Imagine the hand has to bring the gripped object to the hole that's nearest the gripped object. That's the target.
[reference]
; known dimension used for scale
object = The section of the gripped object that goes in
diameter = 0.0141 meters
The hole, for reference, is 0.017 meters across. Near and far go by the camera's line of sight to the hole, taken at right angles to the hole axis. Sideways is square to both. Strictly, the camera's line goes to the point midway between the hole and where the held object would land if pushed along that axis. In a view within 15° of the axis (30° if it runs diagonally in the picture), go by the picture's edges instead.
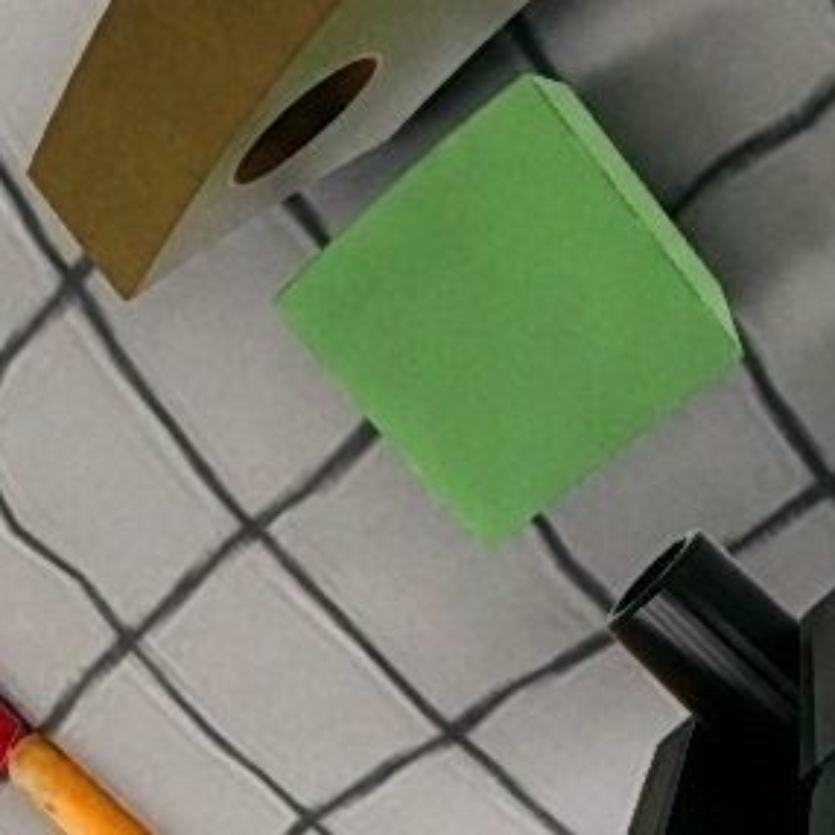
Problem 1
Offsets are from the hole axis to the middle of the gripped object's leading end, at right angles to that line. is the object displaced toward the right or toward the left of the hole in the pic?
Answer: toward the left
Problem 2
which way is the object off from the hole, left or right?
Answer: left
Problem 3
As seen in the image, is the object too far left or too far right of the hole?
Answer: Too far left
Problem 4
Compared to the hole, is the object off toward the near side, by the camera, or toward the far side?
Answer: Toward the near side, 5 mm.
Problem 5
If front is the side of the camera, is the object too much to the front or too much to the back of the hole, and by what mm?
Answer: Too much to the front, 5 mm.
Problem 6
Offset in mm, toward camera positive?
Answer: 5 mm
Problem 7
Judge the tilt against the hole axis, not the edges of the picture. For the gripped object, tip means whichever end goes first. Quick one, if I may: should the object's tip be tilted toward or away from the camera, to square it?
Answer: Toward
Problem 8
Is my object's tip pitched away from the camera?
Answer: Yes.
